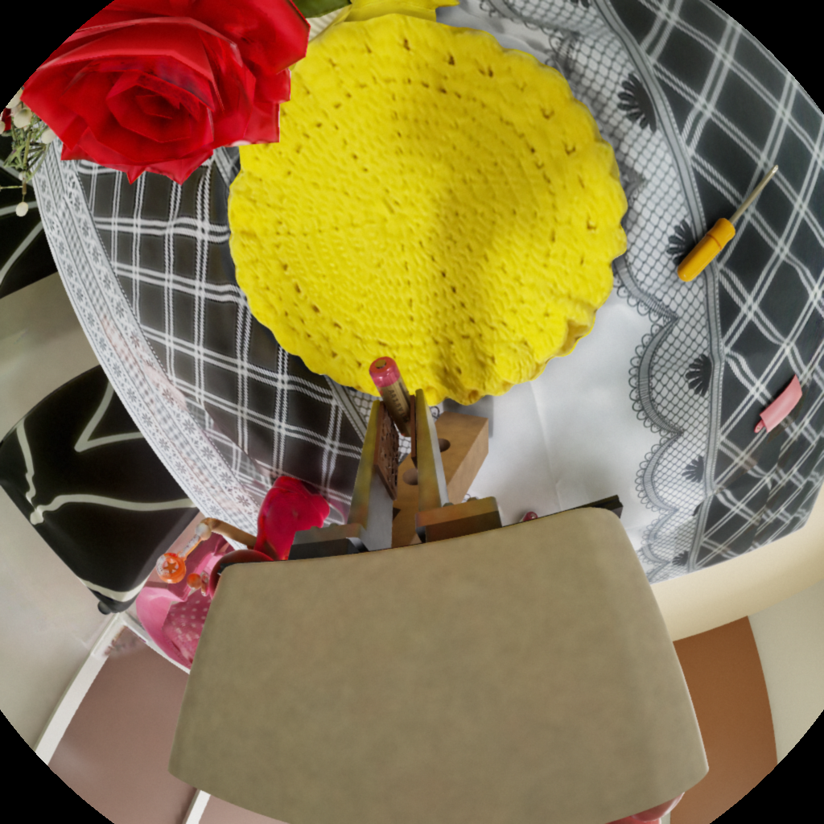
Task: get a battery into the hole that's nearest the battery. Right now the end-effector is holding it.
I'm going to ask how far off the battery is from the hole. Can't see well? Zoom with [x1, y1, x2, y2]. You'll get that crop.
[320, 340, 510, 530]
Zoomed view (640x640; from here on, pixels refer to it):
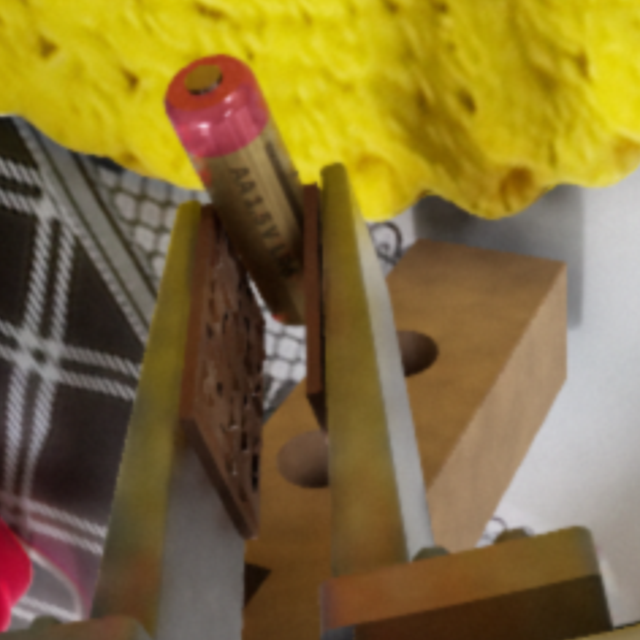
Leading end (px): [306, 296]
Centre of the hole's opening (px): [320, 457]
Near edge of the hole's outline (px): [324, 487]
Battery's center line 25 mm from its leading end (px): [259, 196]
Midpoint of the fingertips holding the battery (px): [285, 250]
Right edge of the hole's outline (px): [365, 451]
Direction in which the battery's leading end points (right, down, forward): [0.29, 0.64, 0.71]
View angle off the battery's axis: 42.1°
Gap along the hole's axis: 35.6 mm
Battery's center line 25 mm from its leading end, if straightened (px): [287, 163]
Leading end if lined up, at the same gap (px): [296, 297]
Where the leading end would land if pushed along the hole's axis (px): [329, 456]
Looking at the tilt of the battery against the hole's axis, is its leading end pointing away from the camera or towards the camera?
Away
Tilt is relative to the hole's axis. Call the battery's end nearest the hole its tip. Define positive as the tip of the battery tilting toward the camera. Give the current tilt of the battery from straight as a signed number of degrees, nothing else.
-16.6
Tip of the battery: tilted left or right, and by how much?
Right by 11.6°
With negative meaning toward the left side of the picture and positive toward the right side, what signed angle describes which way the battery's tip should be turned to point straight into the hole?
-11.6°
